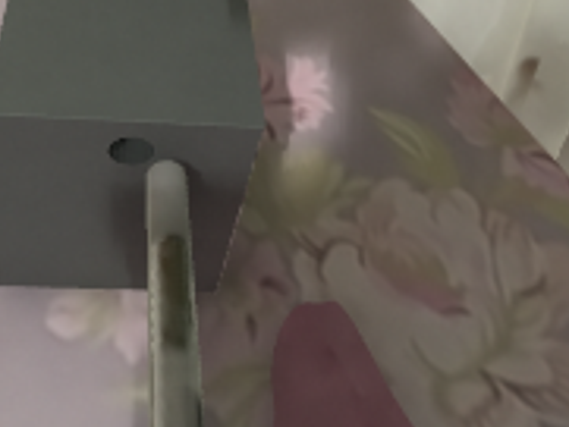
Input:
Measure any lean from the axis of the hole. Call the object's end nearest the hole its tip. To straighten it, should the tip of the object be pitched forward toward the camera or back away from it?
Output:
The tip should be pitched forward toward the camera.
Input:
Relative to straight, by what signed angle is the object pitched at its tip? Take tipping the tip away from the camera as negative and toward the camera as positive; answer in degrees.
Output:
-14°
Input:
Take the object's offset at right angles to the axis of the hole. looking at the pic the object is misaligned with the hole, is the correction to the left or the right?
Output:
to the left
